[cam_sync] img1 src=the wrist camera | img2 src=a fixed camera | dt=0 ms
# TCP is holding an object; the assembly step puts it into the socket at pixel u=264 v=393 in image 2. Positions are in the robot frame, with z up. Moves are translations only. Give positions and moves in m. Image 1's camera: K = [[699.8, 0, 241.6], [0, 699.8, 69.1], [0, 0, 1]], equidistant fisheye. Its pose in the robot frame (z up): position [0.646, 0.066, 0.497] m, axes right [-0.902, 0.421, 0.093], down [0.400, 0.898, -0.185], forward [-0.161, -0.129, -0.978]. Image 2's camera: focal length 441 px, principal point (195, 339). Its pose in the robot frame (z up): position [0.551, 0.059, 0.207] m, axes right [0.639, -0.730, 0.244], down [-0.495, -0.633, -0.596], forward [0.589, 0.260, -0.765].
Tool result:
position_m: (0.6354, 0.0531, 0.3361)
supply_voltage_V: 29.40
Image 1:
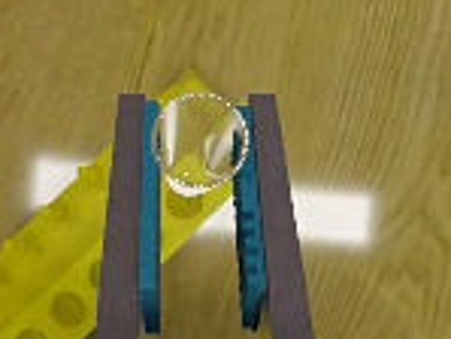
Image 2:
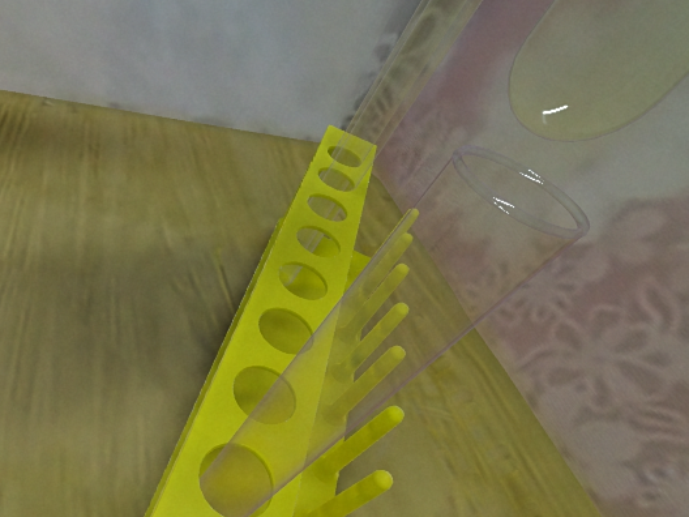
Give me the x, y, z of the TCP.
(0.6354, 0.0531, 0.3361)

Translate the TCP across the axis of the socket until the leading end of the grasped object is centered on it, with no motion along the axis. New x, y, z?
(0.6408, 0.0631, 0.3361)

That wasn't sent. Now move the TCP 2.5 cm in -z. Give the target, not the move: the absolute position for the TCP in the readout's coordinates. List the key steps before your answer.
Now at (0.6354, 0.0531, 0.3361)
Move by (0.0000, 0.0000, -0.0250)
x: 0.6354 + 0.0000 = 0.6354
y: 0.0531 + 0.0000 = 0.0531
z: 0.3361 - 0.0250 = 0.3111
Answer: (0.6354, 0.0531, 0.3111)

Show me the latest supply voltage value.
29.40 V
